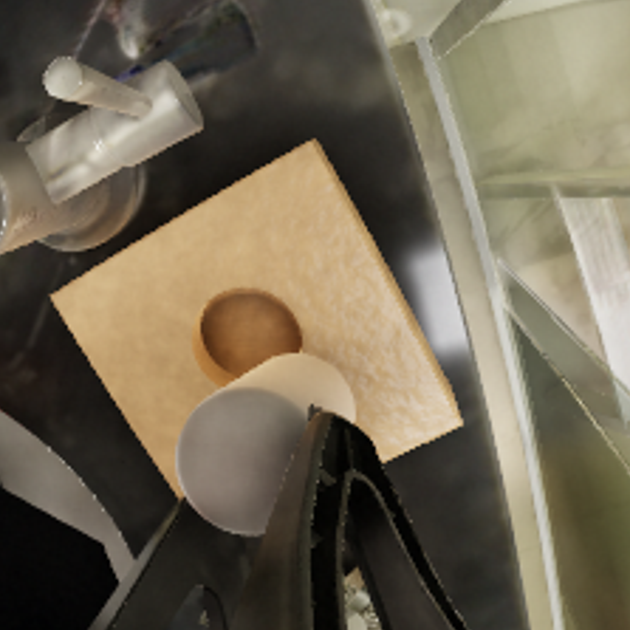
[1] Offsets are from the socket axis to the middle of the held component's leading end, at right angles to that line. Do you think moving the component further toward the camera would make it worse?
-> No
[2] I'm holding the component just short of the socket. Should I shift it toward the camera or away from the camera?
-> I should shift it toward the camera.
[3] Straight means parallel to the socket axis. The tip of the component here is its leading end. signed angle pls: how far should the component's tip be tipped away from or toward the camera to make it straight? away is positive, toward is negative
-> -7°
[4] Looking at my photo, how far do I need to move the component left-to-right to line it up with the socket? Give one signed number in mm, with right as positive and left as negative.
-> -18.2 mm
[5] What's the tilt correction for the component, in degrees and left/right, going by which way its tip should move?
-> 10° left
